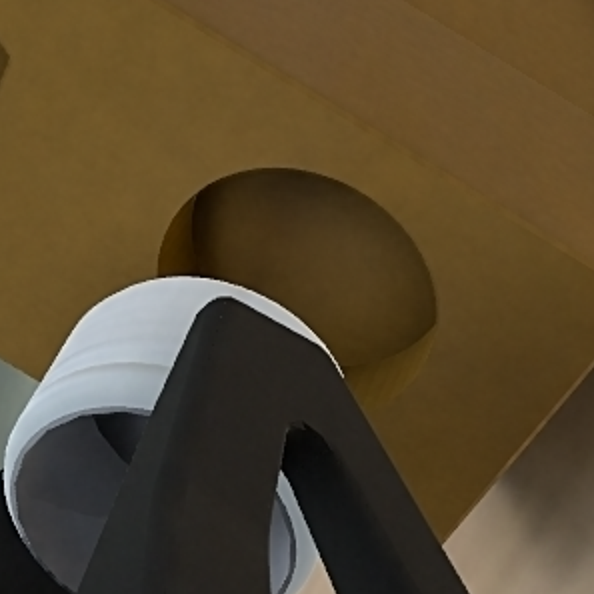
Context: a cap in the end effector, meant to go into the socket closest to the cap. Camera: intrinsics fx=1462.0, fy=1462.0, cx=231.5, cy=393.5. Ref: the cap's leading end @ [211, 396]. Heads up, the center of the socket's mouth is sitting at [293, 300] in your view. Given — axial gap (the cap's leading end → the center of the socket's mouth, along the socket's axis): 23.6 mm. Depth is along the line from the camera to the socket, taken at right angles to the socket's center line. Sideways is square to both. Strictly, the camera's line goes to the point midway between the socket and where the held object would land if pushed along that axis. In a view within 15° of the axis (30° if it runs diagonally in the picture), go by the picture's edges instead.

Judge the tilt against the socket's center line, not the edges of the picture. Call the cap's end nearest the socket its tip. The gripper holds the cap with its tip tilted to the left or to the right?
The tip is tilted to the left.
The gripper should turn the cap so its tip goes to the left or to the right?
So the tip goes to the right.
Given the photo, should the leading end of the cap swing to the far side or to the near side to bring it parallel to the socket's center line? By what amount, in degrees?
Far side, 0.9 degrees
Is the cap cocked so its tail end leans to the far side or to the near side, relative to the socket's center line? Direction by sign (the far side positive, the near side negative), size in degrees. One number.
0.9
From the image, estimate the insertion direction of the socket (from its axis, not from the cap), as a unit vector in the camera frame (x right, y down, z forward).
[0.31, -0.55, 0.78]
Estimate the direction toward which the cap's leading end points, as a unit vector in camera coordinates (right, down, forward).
[0.26, -0.58, 0.77]
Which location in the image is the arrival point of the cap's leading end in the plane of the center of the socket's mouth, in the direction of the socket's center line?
[273, 288]
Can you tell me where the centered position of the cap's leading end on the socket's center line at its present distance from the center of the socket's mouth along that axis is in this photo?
[233, 409]
